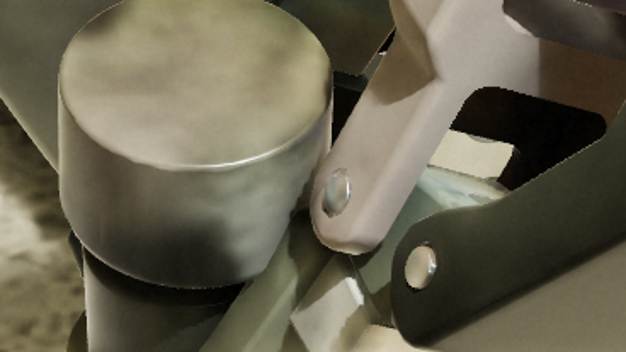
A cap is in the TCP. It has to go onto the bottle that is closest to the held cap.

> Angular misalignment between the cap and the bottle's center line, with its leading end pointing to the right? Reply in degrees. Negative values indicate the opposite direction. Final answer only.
-2
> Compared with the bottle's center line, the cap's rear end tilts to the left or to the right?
Right
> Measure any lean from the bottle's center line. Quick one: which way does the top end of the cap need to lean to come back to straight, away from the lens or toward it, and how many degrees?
Away from the lens, 2°
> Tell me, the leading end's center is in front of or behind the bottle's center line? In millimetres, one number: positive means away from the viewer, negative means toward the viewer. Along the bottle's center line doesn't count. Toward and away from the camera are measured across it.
-1
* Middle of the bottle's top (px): [190, 234]
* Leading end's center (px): [193, 200]
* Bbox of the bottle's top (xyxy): [82, 163, 298, 308]
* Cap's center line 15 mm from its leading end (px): [195, 101]
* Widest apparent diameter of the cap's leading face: 265 px
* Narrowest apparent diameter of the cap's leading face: 181 px
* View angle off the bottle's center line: 48 deg
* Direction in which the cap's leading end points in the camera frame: [-0.02, 0.72, 0.69]
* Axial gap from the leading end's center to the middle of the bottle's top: 6 mm
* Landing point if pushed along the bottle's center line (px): [194, 238]
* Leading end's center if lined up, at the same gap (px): [189, 197]
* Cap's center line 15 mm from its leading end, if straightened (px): [190, 98]
